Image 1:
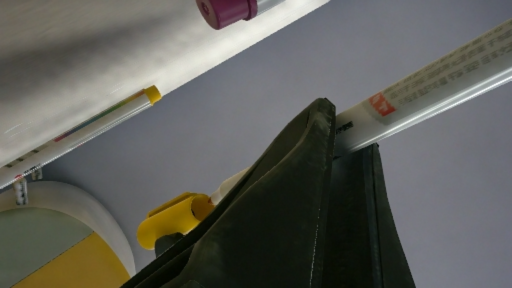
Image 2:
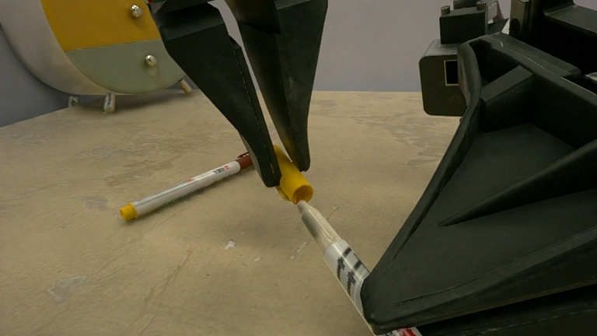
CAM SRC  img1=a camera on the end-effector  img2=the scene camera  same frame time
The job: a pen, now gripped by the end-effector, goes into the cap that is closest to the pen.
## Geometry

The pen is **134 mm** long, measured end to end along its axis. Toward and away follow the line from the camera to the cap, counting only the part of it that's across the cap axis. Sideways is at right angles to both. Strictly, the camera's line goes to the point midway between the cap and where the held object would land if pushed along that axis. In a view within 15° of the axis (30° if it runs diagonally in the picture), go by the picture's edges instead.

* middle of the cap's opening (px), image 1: (202, 208)
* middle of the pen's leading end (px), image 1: (208, 202)
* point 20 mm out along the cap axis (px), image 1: (235, 192)
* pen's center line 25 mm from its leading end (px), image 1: (250, 181)
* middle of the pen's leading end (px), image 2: (297, 198)
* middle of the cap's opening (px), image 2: (302, 195)
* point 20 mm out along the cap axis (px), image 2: (323, 222)
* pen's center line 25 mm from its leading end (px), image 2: (323, 234)
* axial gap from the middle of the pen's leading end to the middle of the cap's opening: 1 mm
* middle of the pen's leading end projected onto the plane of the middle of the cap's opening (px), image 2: (296, 197)
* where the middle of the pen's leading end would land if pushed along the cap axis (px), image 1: (207, 202)
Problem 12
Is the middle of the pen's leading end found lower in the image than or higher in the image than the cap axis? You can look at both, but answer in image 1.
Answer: higher
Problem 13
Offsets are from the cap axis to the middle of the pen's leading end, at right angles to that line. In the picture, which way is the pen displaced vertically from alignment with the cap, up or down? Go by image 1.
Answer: Up
